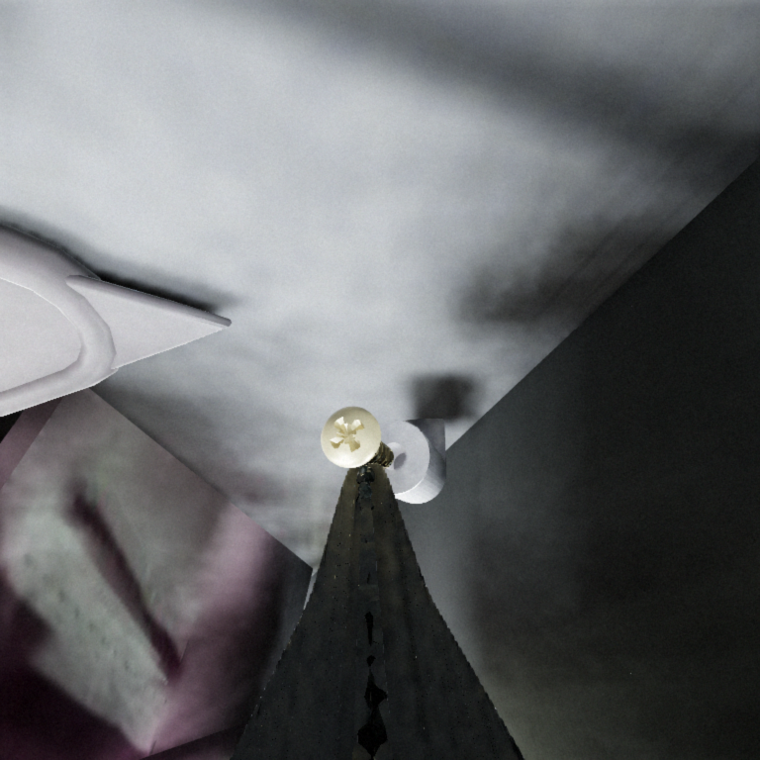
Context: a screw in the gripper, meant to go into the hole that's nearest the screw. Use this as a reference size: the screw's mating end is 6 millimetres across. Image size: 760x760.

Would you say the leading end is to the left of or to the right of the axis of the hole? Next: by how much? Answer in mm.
3 mm right
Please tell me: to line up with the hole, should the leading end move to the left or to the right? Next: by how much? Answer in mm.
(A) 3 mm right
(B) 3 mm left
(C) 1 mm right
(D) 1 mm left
B
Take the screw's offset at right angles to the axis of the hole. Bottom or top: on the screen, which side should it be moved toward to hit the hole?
top
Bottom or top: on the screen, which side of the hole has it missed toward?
bottom
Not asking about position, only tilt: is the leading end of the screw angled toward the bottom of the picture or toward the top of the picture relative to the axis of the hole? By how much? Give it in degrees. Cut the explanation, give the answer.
1 degree up
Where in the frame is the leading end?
[381, 457]
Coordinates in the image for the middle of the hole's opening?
[393, 456]
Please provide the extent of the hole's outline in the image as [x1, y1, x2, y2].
[379, 442, 406, 469]
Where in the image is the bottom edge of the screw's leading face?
[382, 469]
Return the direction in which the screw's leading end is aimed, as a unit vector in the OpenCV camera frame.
[0.25, 0.32, 0.91]
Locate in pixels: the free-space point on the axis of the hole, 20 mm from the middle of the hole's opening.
[374, 442]
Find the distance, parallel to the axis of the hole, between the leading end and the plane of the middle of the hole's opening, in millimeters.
22 mm
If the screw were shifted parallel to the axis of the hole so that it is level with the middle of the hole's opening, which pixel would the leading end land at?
[402, 470]
